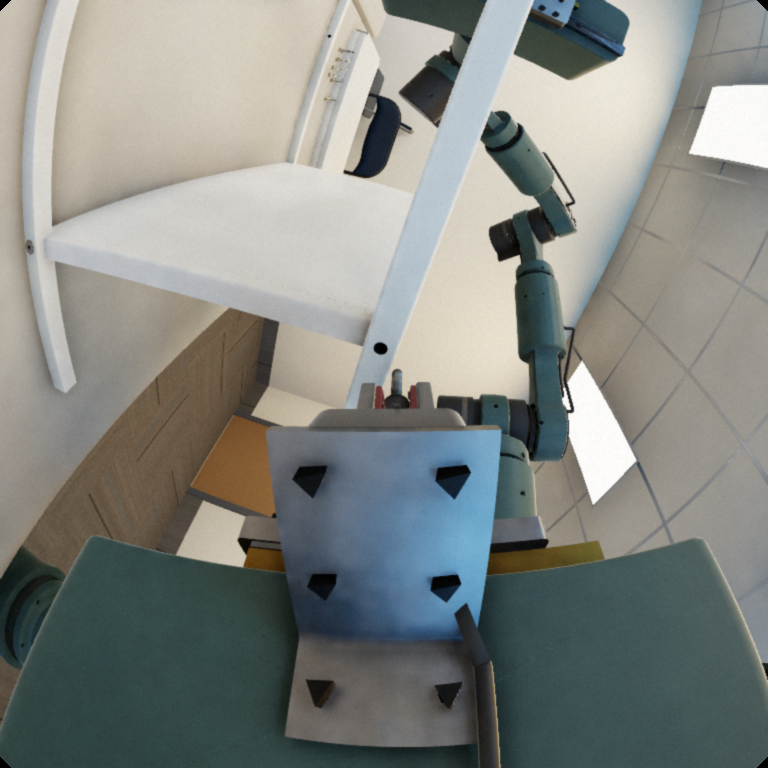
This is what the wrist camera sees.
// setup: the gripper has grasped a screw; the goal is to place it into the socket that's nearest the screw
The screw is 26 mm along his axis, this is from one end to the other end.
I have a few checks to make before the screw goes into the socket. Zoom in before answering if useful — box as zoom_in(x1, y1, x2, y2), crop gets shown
zoom_in(340, 310, 460, 430)
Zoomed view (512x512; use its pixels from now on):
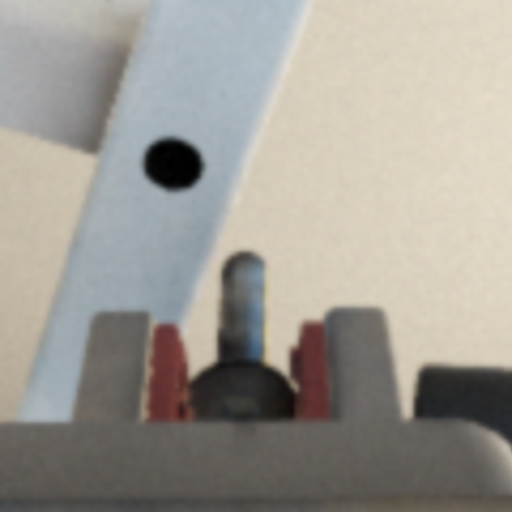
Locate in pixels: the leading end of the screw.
[244, 268]
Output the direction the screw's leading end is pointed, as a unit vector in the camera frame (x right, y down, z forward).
[0.05, -0.51, 0.86]
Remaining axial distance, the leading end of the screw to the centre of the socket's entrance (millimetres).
6.9 mm
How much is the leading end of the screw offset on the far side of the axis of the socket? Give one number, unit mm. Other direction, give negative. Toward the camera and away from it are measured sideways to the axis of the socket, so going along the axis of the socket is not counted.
6.5
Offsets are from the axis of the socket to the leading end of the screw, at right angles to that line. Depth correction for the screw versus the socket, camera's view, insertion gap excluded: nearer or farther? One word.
nearer
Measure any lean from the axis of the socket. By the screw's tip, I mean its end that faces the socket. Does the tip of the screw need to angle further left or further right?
Further right
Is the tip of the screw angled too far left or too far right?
Too far left
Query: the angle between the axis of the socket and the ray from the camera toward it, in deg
31 deg
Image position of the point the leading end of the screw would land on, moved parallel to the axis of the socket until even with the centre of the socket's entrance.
[250, 232]
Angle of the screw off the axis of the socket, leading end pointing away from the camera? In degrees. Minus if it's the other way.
5
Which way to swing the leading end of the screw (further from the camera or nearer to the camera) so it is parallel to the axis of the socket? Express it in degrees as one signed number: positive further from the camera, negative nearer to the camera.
-5
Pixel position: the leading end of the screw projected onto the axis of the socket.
[164, 199]
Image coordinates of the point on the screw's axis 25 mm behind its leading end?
[240, 406]
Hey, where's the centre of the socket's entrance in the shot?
[172, 164]
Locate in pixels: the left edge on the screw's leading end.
[221, 265]
